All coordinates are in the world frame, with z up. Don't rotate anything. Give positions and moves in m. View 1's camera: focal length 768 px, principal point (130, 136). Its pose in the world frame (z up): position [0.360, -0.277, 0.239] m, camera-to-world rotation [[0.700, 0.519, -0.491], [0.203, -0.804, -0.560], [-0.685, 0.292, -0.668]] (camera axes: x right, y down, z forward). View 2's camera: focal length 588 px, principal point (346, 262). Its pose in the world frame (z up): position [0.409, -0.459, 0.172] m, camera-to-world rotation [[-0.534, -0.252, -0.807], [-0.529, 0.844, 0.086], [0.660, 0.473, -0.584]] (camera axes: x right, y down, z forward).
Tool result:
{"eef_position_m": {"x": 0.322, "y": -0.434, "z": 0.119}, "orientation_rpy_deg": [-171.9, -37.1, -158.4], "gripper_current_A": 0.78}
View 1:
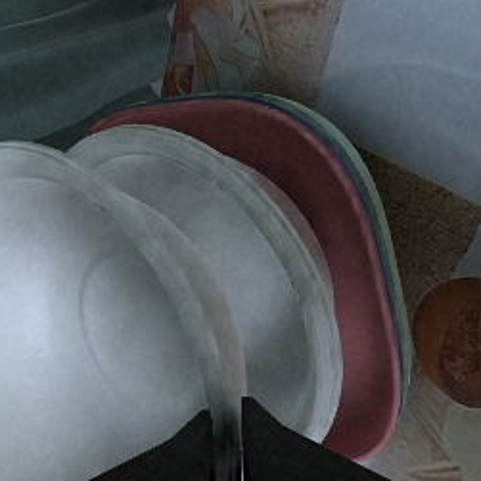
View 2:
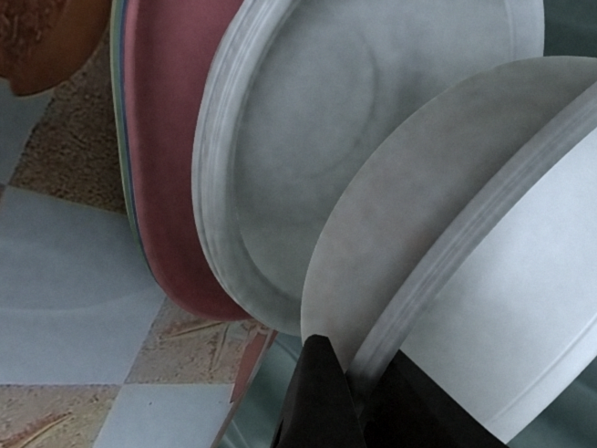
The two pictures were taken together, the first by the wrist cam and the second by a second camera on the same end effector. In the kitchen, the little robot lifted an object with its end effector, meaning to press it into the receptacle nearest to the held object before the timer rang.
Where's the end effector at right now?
{"x": 0.322, "y": -0.434, "z": 0.119}
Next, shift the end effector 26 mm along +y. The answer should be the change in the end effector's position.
{"x": 0.000, "y": 0.026, "z": 0.000}
